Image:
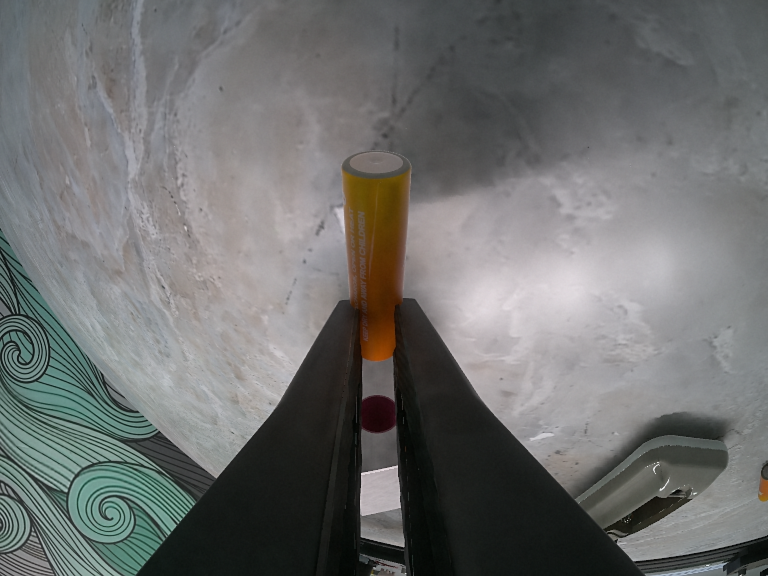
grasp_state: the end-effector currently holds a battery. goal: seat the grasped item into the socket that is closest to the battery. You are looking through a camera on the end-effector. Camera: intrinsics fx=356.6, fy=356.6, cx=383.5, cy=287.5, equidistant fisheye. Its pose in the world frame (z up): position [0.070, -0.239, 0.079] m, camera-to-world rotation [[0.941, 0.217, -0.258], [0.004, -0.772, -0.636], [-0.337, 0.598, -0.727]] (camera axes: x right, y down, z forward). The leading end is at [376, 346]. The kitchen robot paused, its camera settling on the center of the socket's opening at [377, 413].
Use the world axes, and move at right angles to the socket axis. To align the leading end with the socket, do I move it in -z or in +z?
+z

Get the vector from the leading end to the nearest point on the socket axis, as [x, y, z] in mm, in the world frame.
[0.7, 0.0, 2.2]

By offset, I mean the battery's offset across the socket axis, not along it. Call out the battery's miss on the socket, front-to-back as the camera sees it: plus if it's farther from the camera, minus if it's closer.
+2.3 mm

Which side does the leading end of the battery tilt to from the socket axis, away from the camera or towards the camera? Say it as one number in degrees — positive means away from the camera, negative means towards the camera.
4

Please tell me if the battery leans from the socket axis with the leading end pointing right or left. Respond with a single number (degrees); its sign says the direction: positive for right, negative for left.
0

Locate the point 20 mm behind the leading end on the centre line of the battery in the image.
[376, 282]

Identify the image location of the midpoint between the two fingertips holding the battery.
[376, 330]

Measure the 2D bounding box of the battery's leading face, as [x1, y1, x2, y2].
[354, 329, 398, 365]

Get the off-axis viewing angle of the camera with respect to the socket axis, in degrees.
30

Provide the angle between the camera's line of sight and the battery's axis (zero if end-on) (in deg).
37

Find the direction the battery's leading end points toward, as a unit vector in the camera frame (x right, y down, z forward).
[-0.01, 0.72, 0.69]

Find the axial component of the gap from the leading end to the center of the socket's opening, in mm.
26.0

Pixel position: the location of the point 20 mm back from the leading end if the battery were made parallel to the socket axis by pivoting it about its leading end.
[375, 277]

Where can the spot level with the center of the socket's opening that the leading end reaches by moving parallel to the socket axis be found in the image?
[377, 406]

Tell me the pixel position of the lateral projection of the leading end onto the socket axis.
[375, 354]
